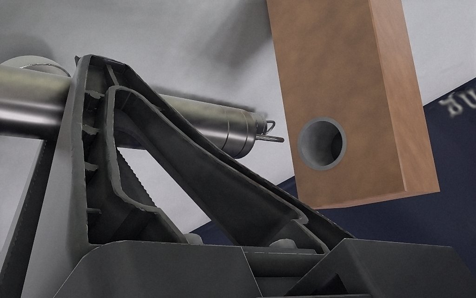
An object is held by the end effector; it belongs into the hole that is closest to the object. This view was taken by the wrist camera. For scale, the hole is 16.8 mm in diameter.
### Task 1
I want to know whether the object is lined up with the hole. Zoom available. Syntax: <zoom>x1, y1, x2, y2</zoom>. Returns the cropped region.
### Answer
<zoom>160, 30, 350, 220</zoom>
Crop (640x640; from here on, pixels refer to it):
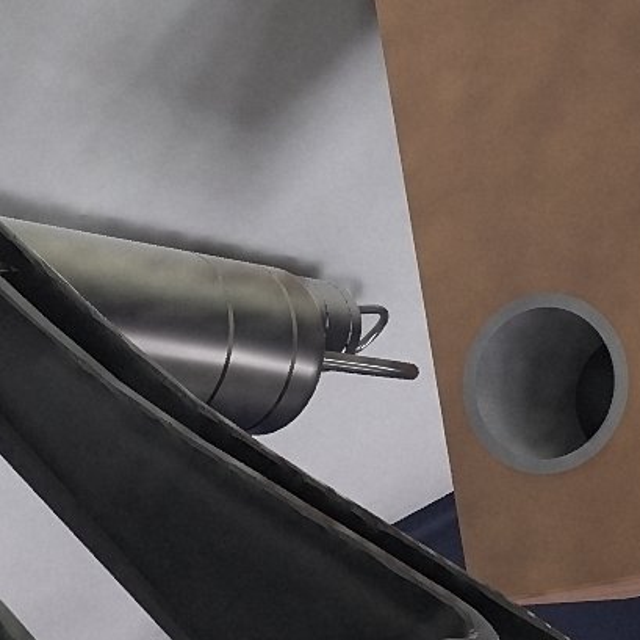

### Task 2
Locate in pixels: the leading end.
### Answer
(394, 370)

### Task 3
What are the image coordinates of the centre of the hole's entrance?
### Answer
(543, 383)

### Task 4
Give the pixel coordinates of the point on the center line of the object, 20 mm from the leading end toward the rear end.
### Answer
(243, 348)

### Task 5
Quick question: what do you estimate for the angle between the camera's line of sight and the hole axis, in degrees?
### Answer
26

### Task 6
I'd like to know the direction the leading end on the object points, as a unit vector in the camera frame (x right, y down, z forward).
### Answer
[0.72, 0.09, 0.69]

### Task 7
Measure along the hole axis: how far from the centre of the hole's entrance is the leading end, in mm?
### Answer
31.4 mm

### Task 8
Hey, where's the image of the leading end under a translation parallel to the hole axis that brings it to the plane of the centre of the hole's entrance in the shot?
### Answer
(536, 392)

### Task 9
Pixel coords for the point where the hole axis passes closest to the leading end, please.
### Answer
(402, 360)

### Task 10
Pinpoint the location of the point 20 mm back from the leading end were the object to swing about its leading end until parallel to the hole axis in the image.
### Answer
(281, 353)

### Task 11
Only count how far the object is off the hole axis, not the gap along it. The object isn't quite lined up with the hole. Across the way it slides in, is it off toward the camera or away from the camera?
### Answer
away

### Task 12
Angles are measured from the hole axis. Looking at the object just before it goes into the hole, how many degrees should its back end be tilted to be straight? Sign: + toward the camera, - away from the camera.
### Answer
+13°

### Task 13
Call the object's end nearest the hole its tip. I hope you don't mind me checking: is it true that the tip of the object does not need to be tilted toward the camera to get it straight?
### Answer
Yes
